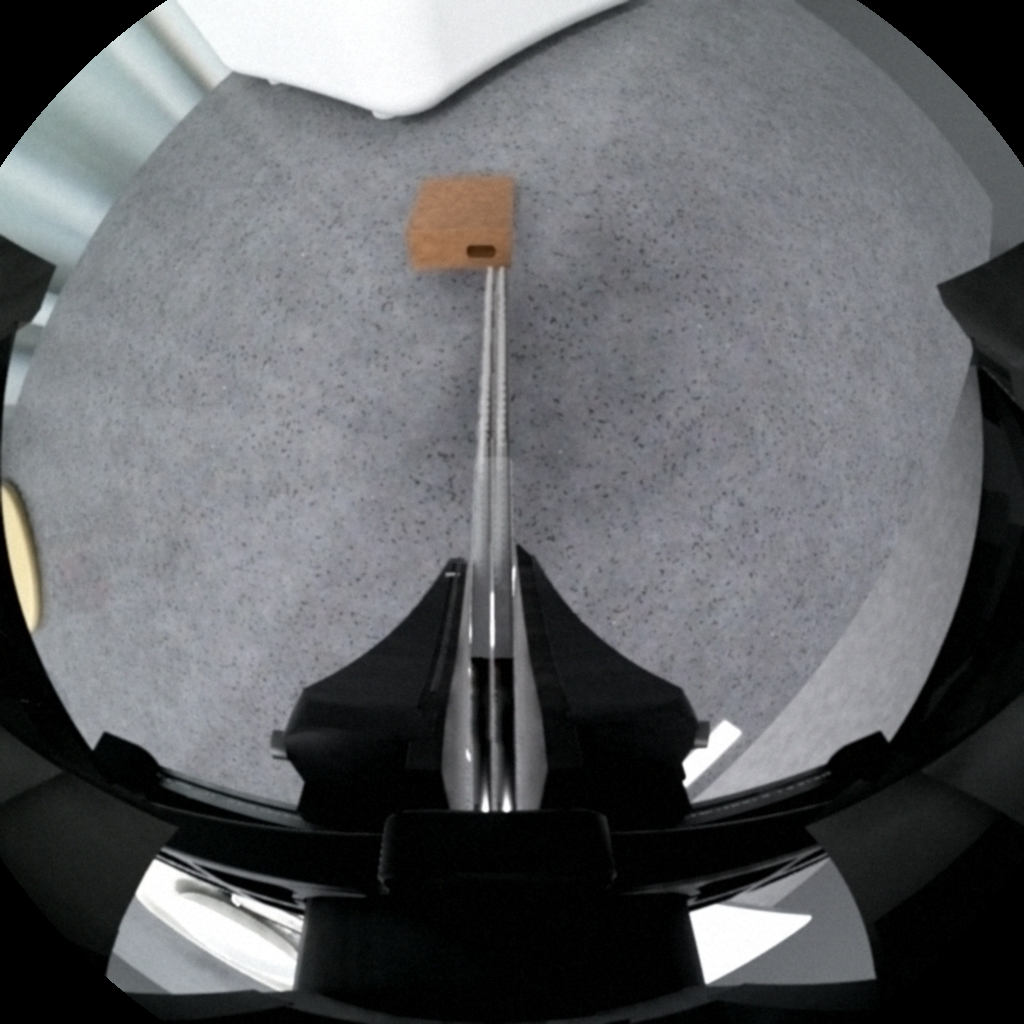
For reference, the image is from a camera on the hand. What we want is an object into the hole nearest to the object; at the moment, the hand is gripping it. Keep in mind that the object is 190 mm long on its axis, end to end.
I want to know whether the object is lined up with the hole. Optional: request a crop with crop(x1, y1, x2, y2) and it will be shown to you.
crop(450, 200, 560, 310)
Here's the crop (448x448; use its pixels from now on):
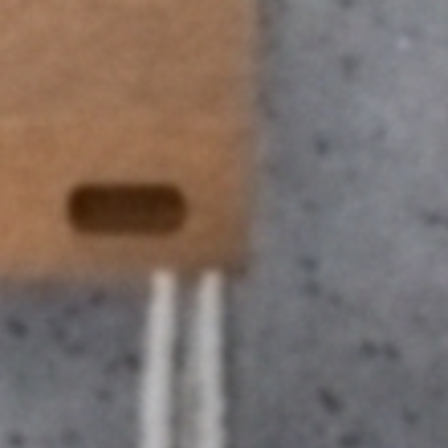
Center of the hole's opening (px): (126, 209)
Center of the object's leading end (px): (190, 281)
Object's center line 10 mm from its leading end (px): (188, 359)
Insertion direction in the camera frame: [0.01, -0.95, 0.32]
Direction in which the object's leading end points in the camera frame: [0.00, -0.98, 0.18]
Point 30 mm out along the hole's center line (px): (107, 405)
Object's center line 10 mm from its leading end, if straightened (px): (186, 347)
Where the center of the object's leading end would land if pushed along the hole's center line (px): (194, 208)
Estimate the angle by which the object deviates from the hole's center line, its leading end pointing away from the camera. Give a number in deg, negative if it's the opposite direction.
-9
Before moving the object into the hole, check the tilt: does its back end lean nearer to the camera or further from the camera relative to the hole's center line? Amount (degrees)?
9° further
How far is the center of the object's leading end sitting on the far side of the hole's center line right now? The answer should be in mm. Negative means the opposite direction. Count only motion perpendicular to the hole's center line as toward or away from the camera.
-0.7
